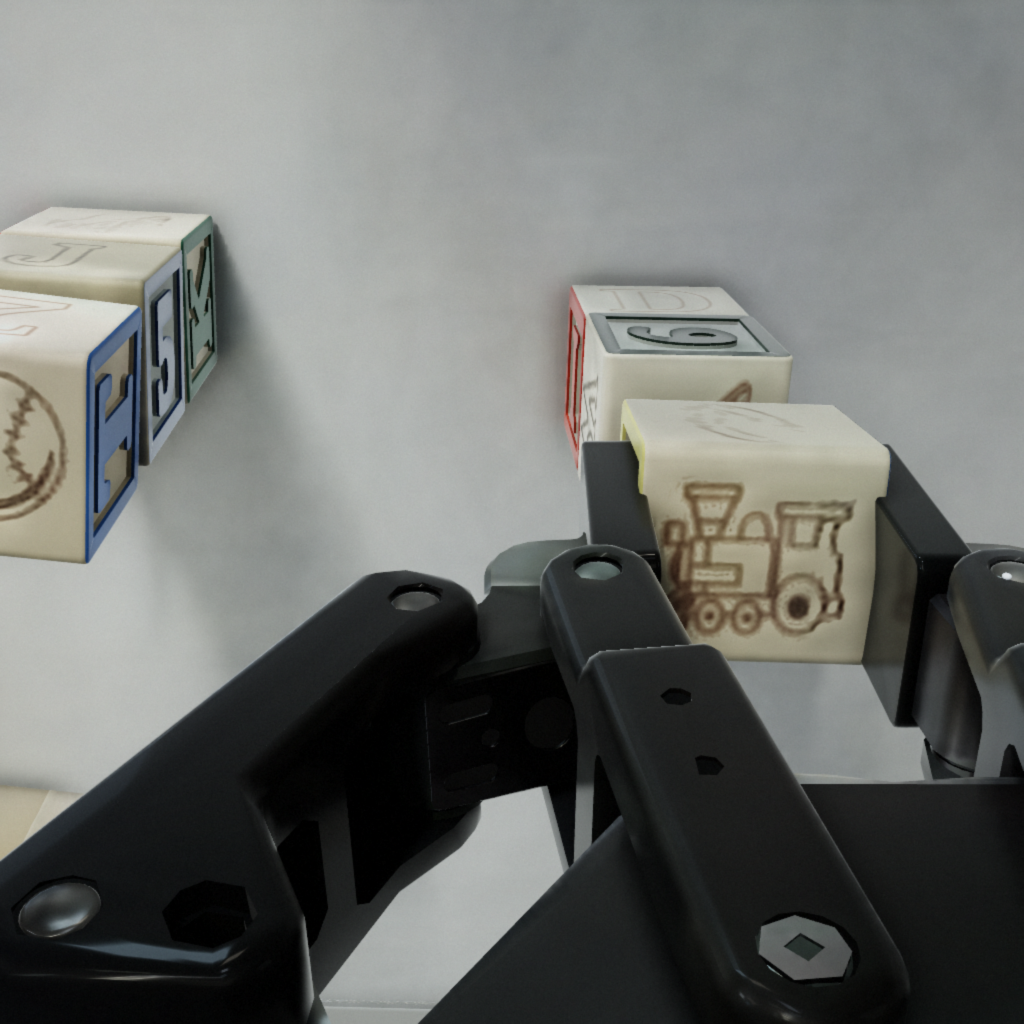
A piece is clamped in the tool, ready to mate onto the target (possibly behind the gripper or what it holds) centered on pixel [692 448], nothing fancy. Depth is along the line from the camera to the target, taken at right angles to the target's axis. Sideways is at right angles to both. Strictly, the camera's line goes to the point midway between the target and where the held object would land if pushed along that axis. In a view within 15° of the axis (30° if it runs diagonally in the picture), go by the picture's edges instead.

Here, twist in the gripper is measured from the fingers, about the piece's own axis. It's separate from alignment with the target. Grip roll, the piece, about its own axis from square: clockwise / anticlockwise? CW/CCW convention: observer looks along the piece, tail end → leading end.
Clockwise
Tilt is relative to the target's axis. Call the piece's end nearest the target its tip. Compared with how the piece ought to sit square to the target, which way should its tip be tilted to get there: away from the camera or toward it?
Toward it
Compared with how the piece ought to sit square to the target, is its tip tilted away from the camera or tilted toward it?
Away from the camera
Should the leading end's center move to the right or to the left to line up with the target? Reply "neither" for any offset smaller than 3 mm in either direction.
neither
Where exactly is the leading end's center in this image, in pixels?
(719, 495)
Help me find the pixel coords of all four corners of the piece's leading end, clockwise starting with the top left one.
(622, 396), (833, 403), (813, 590), (611, 584)
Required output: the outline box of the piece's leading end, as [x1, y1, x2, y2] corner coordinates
[611, 396, 833, 590]
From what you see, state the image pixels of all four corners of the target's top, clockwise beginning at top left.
(605, 352), (796, 356), (774, 537), (593, 535)
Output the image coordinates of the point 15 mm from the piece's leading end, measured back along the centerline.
(738, 526)
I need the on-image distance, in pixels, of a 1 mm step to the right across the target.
6.3
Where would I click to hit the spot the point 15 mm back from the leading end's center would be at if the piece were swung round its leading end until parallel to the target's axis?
(742, 536)
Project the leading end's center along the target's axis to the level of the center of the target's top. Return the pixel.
(694, 449)
